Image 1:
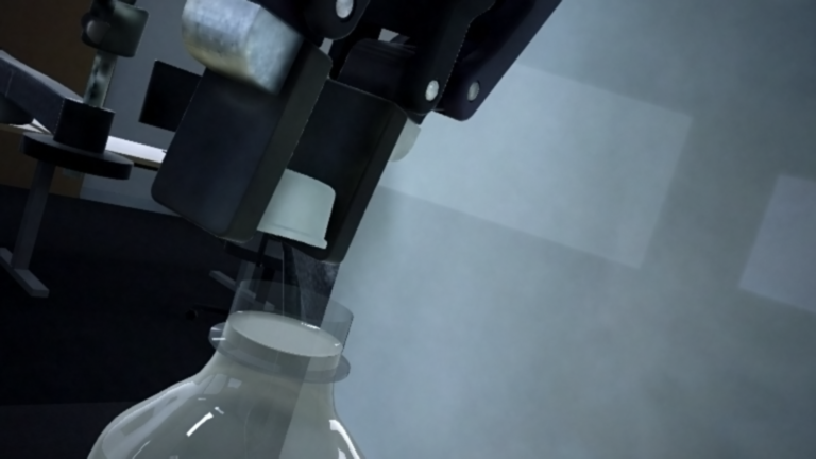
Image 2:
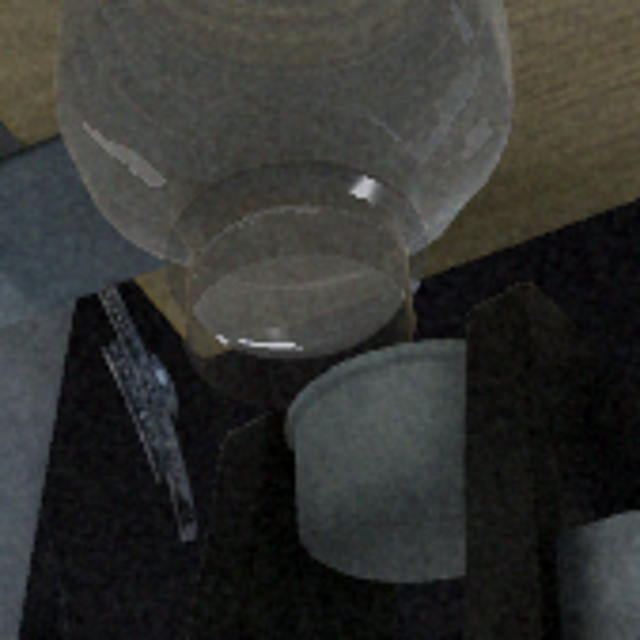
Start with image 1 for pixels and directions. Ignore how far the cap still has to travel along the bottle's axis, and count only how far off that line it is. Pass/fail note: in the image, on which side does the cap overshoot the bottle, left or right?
Left

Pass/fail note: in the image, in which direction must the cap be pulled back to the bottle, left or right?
Right

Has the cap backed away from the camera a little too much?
No

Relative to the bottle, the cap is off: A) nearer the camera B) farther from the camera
A

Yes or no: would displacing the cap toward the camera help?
No

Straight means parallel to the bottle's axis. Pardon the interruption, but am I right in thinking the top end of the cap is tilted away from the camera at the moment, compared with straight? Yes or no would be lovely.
Yes

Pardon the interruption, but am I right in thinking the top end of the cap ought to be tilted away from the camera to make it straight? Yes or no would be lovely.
No

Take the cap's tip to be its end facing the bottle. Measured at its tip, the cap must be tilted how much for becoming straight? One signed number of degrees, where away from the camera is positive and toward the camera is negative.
+8.8°
